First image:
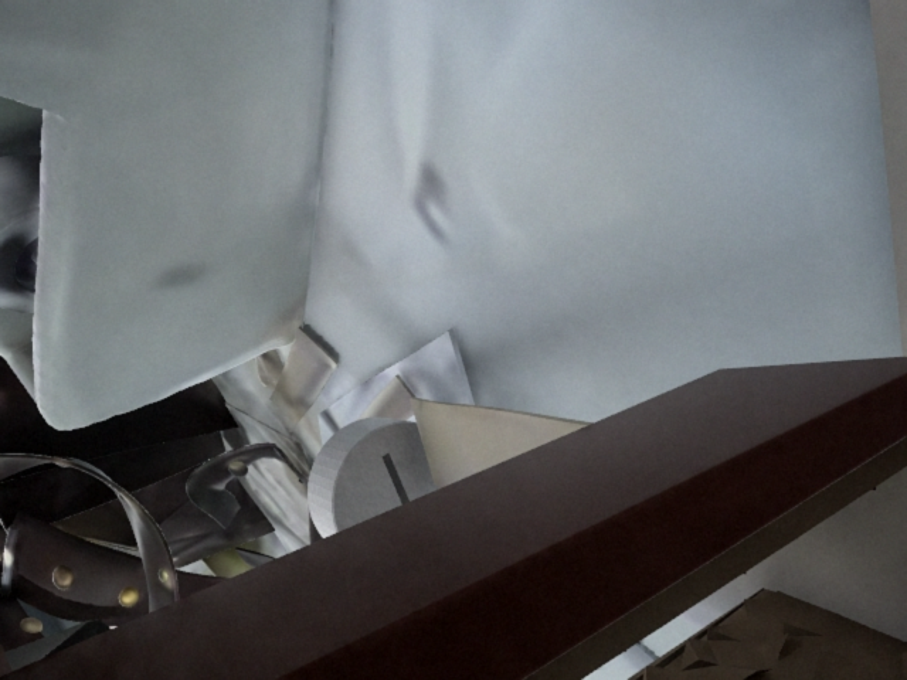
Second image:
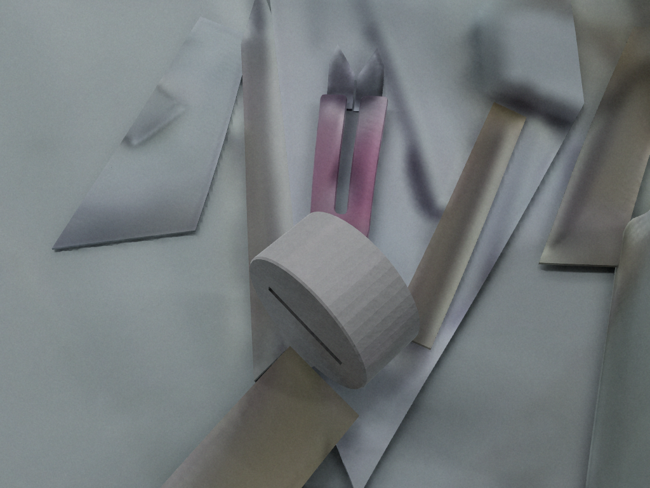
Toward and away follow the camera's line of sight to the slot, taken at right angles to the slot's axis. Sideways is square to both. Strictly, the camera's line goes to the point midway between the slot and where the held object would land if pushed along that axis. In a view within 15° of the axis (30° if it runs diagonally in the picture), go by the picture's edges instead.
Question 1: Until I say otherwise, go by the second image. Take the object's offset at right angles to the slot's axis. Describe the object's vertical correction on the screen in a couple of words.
Move it up

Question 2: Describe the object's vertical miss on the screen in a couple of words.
Too far down

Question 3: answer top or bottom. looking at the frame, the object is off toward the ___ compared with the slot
bottom

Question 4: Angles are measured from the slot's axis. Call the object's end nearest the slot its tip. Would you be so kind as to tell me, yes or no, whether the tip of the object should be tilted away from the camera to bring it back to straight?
No

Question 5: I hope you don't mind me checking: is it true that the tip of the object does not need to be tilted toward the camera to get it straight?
No

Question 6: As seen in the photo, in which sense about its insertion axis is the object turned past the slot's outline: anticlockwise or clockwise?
clockwise

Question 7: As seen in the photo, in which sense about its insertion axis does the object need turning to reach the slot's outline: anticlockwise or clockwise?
anticlockwise

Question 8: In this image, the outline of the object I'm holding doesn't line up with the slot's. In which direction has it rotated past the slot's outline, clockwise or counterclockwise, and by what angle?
Clockwise, 8°.

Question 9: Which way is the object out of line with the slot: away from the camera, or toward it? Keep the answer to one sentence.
It is out of line away from the camera.

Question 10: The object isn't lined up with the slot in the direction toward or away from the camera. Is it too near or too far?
Too far

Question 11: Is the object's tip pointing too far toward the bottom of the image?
No

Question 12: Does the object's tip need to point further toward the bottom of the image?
Yes
